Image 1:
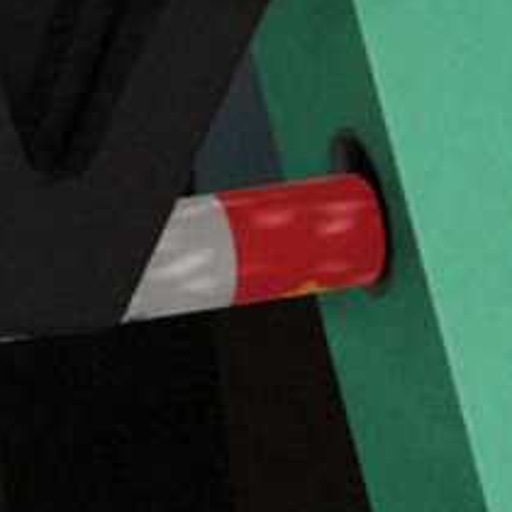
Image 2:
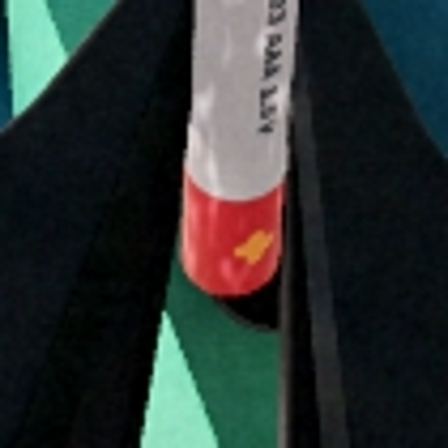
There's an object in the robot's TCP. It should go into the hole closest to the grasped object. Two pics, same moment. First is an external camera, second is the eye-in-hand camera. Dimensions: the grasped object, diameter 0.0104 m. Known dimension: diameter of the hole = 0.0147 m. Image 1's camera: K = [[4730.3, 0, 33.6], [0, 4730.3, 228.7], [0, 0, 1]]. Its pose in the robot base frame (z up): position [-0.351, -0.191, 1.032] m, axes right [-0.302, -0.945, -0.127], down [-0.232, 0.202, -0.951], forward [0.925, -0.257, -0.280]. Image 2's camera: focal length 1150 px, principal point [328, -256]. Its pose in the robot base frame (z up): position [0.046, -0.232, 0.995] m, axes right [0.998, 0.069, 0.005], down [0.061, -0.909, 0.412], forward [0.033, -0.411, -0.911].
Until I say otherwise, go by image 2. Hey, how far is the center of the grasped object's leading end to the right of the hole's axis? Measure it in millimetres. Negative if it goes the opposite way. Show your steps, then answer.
Leading end at [230, 262], hole at [280, 267]
Gap along the axis ≈ 0.5 mm
Pushed straight in, it lands at [229, 266]
Its miss has a component of 50.7 px left
Scale that way ≈ 9.31 px/mm
Offset = 50.7 / 9.31 = 5.4 mm
So: -5.4
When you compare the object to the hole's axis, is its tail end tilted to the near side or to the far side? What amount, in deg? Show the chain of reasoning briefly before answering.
If it were straight, the object would be seen about 41° from end-on
It's seen about 38° from end-on
Its tail end leans 41 - 38 = 3° to the near side, so its leading end points to the far side
So: Near side, 3 degrees
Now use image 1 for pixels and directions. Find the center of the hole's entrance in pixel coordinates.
[360, 212]
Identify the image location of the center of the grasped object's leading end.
[376, 225]
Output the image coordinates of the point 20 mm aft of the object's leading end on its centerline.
[171, 257]
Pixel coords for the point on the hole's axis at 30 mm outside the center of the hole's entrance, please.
[57, 278]
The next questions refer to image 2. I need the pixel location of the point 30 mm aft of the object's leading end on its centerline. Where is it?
[244, 49]
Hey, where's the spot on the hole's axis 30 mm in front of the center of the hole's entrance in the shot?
[296, 44]
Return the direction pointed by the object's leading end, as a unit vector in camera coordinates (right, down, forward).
[-0.09, 0.88, 0.46]
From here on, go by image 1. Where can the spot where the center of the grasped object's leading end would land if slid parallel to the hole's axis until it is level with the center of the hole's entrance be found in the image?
[382, 224]
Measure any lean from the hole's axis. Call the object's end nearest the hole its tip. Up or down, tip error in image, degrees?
Down 3°
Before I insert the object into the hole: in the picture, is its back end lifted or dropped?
Lifted
